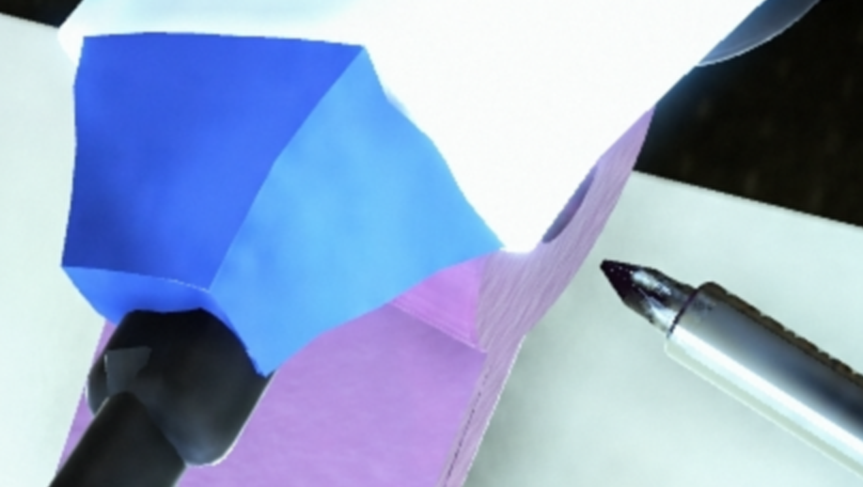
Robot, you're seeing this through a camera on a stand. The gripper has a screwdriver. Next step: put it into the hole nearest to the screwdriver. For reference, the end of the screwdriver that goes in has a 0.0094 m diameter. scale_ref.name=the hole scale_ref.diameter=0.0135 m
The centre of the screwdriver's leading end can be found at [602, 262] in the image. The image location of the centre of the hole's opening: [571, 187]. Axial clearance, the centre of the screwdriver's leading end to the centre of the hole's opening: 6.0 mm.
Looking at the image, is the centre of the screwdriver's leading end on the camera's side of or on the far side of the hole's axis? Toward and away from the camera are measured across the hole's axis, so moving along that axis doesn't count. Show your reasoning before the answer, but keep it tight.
Leading end at [602, 262], hole at [571, 187]
Gap along the axis ≈ 6.0 mm
Pushed straight in, it lands at [555, 238]
Its miss has a component of 8.7 px away from the camera
Scale that way ≈ 2.45 px/mm
Offset = 8.7 / 2.45 = 3.6 mm
Final answer: far side
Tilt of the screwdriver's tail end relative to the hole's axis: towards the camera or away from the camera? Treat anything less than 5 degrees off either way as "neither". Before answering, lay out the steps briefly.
If it were straight, the screwdriver would be seen about 75° from end-on
It's seen about 77° from end-on
Its tail end leans 77 - 75 = 2° away from the camera, so its leading end points towards the camera
Final answer: neither
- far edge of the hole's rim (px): [586, 195]
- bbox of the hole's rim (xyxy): [539, 131, 603, 242]
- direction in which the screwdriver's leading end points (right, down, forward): [-0.82, -0.53, 0.22]
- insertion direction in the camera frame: [-0.86, -0.45, 0.24]
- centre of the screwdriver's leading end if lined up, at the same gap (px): [619, 211]
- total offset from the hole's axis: 6.8 mm
